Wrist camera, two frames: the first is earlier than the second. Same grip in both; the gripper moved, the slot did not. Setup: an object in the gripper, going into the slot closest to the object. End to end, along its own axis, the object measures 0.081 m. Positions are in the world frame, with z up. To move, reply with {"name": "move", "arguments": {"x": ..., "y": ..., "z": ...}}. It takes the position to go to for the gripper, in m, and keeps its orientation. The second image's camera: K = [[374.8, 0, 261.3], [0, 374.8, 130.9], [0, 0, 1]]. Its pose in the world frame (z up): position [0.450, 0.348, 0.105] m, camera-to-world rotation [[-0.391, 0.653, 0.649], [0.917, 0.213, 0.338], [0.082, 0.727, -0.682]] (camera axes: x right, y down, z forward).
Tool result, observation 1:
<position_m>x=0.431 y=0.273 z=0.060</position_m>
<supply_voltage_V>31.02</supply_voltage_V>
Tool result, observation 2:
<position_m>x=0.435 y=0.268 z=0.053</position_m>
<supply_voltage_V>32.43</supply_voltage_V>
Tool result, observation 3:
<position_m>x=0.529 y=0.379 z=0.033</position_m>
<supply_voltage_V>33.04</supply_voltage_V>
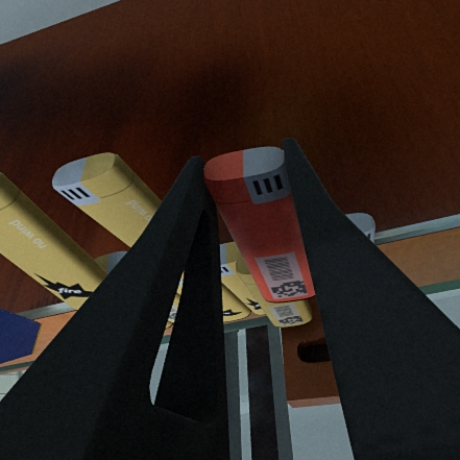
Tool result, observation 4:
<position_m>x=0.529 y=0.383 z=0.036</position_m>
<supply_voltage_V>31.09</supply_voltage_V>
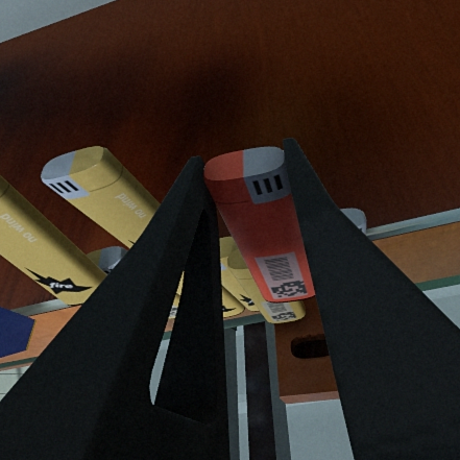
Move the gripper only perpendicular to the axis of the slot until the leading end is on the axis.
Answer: {"name": "move", "arguments": {"x": 0.529, "y": 0.384, "z": 0.040}}
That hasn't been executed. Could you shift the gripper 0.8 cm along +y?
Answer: {"name": "move", "arguments": {"x": 0.529, "y": 0.391, "z": 0.036}}
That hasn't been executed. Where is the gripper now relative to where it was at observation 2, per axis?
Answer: x=0.094 y=0.115 z=-0.017
